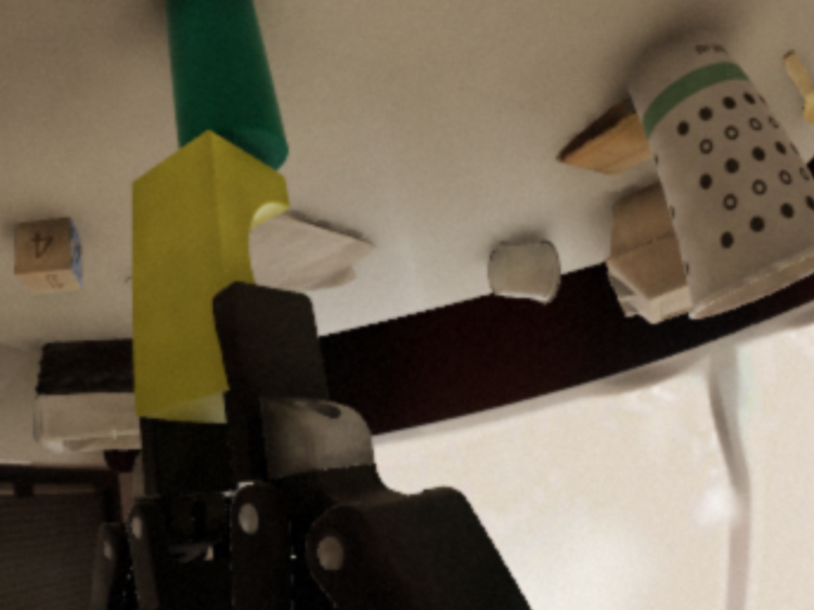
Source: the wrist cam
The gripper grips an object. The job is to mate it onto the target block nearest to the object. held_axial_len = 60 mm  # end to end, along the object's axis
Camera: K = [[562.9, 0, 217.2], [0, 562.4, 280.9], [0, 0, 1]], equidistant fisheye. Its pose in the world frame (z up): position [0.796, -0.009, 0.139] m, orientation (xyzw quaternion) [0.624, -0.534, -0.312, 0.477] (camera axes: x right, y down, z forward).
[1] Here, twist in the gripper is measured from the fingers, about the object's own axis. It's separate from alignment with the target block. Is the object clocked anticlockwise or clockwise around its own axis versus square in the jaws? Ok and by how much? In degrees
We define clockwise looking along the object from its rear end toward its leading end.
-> Clockwise, 12°
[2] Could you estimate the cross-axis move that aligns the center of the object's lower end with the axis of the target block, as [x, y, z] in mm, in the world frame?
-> [4.2, -6.5, 0.0]
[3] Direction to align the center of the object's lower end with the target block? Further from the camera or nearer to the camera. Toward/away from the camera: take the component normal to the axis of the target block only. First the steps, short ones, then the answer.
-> Leading end at [208, 179], target block at [235, 160]
Gap along the axis ≈ 3.4 mm
Pushed straight on, it lands at [207, 168]
Its miss has a component of 3.9 px further from the camera
Scale that way ≈ 2.03 px/mm
Offset = 3.9 / 2.03 = 1.9 mm
Answer: Nearer
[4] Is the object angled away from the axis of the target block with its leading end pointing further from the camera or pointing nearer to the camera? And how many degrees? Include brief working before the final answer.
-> If it were straight, the object would be seen about 59° from end-on
It's seen about 55° from end-on
Its rear end leans 59 - 55 = 4° nearer to the camera, so its leading end points further from the camera
Answer: Further, 4°
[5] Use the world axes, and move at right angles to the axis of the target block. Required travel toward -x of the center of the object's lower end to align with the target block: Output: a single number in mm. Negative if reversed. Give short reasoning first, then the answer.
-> Move to the right ≈ 7.5 mm, along [0.32, -0.95, 0.00]
Move further from the camera ≈ -1.9 mm, along [-0.95, -0.32, 0.00]
x: 7.5 × 0.32 + -1.9 × -0.95 = 4.2 mm
Answer: -4.2
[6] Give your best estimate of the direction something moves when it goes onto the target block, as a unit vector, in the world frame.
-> [0.00, 0.00, -1.00]
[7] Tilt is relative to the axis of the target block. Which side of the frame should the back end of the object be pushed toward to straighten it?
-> Right
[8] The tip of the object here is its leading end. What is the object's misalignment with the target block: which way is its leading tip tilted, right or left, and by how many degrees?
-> Right, 2 degrees
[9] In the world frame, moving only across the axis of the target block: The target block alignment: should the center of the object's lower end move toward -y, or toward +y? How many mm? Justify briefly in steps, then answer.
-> Move to the right ≈ 7.5 mm, along [0.32, -0.95, 0.00]
Move further from the camera ≈ -1.9 mm, along [-0.95, -0.32, 0.00]
y: 7.5 × -0.95 + -1.9 × -0.32 = -6.5 mm
Answer: -y, 6.5 mm
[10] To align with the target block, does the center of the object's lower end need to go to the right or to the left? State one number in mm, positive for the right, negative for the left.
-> 7.5
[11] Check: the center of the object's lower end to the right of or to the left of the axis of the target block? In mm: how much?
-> Left, 7.5 mm
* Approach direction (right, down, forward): [-0.12, -0.93, 0.35]
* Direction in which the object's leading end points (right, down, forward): [-0.08, -0.91, 0.42]
